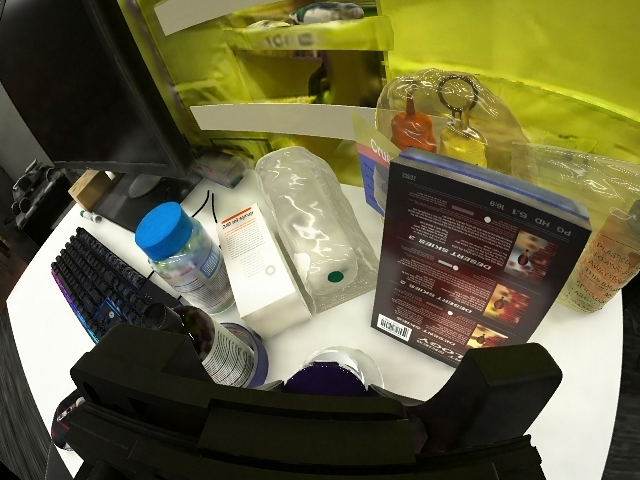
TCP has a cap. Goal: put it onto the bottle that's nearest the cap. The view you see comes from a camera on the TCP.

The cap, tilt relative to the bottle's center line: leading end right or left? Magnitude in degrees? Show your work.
Leading end at (324, 400)
10 mm back along its center line: (324, 405)
If it were straight, that would be at (320, 398)
The difference has a component of 3.3 px right
At about 1.88 px/mm, that's 3.3 / 1.88 = 1.8 mm
Its rear end leans asin(1.8 / 10) = 10° that way, so its leading end points left
Answer: left, 10°

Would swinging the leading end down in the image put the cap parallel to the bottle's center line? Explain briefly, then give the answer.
Leading end at (324, 400)
10 mm back along its center line: (324, 405)
If it were straight, that would be at (320, 398)
The difference has a component of 7.1 px down in the image
At about 1.81 px/mm, that's 7.1 / 1.81 = 3.9 mm
Its rear end leans asin(3.9 / 10) = 23° that way, so its leading end points up in the image
Answer: yes

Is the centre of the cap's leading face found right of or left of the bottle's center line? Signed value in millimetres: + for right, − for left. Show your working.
Leading end at (324, 400), bottle at (329, 379)
Gap along the axis ≈ 13.8 mm
Pushed straight on, it lands at (329, 403)
Its miss has a component of 0.6 px left
Scale that way ≈ 1.64 px/mm
Offset = 0.6 / 1.64 = 0.4 mm
Answer: -0.4

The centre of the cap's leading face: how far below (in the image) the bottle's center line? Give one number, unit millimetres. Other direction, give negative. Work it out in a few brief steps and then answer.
Leading end at (324, 400), bottle at (329, 379)
Gap along the axis ≈ 13.8 mm
Pushed straight on, it lands at (329, 403)
Its miss has a component of 24.0 px down in the image
Scale that way ≈ 1.57 px/mm
Offset = 24.0 / 1.57 = 15.3 mm
Answer: 15.3
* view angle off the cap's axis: 15°
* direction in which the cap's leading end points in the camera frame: [0.03, 0.27, 0.96]
